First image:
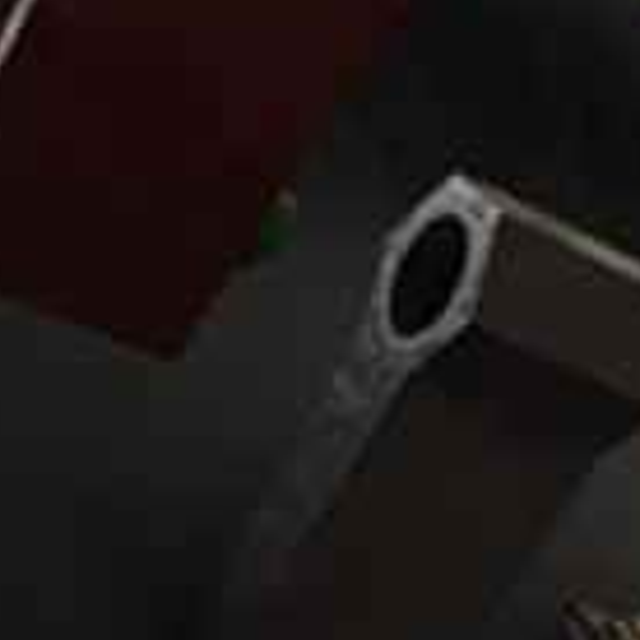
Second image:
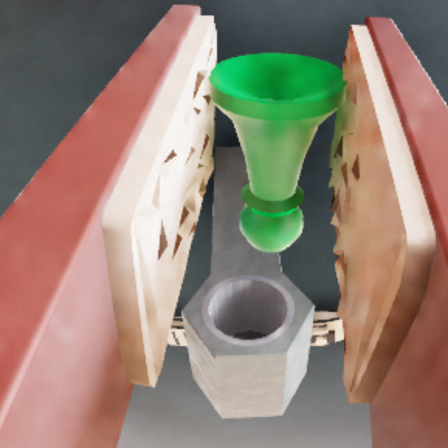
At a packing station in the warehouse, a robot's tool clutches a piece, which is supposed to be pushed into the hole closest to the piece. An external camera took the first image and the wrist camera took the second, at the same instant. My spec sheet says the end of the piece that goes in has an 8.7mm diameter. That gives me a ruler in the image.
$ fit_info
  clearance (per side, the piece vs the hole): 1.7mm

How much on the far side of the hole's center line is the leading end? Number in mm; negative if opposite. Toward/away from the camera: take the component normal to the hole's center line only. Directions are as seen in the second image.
+2.9

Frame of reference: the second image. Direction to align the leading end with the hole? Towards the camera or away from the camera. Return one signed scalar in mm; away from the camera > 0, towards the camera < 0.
-2.9

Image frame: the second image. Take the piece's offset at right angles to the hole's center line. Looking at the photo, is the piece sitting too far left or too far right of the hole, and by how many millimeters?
Too far right, 3.2 mm

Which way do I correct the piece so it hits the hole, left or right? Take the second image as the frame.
left

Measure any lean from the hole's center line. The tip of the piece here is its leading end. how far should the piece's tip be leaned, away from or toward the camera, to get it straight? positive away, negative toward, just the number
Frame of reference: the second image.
+7.3°

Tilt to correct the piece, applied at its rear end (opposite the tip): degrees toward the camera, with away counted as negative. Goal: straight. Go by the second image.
7.3°

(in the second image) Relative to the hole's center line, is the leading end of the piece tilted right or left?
Left

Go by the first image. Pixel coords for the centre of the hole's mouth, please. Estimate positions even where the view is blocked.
x=427, y=275

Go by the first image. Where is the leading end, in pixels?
x=289, y=236

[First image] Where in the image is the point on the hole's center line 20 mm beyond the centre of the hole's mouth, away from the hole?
x=240, y=188

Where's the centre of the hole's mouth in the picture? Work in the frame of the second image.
x=248, y=308

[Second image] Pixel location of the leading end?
x=270, y=243

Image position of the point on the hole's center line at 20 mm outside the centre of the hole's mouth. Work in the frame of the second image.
x=246, y=220

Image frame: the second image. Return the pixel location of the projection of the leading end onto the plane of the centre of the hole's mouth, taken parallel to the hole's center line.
x=269, y=294

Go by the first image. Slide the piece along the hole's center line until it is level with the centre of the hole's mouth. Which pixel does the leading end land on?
x=399, y=286

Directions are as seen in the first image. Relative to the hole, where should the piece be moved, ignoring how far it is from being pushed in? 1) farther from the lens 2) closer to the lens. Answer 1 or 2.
2

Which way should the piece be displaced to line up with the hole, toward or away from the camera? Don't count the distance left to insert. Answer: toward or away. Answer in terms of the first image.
toward

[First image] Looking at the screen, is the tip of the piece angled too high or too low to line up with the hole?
Too high

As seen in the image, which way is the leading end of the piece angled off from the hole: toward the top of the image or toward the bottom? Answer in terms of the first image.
top

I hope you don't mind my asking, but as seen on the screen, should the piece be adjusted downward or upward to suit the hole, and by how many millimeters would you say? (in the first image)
Upward, 2.0 mm

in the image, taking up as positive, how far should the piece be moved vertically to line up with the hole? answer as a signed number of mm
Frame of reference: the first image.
+2.0 mm
